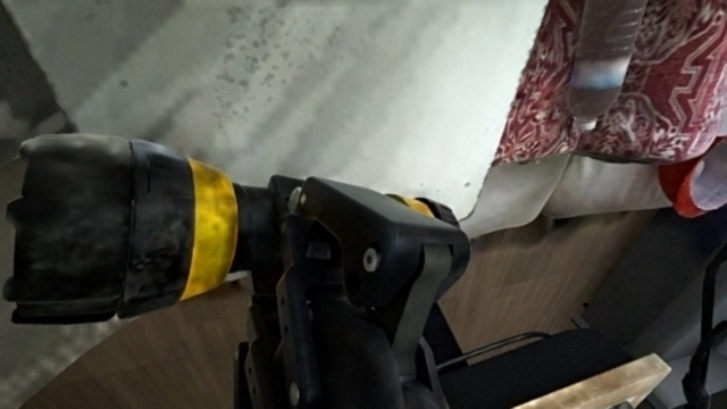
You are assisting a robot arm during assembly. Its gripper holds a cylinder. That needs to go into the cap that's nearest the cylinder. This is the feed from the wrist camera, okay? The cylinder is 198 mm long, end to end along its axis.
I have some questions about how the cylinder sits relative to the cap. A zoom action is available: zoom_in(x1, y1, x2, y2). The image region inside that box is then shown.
zoom_in(130, 0, 500, 370)
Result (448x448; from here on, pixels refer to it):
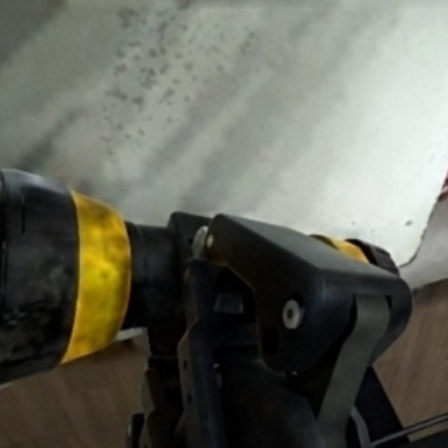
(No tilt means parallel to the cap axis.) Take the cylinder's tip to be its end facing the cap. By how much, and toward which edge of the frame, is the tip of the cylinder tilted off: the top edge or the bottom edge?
4.4° toward the top edge
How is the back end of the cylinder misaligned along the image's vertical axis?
Tilted down
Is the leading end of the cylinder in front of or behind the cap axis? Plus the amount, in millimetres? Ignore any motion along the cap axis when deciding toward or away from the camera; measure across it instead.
2.4 mm in front
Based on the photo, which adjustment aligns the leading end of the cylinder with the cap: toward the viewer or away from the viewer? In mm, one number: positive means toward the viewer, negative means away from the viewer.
-2.4
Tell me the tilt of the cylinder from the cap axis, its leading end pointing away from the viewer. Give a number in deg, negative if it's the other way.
2.7
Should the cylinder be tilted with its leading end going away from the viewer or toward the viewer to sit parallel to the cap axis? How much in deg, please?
2.7 deg toward
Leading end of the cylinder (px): (340, 278)
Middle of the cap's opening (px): (346, 278)
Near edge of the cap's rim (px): (377, 282)
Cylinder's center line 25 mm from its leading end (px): (312, 277)
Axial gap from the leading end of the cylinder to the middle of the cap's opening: 8.1 mm
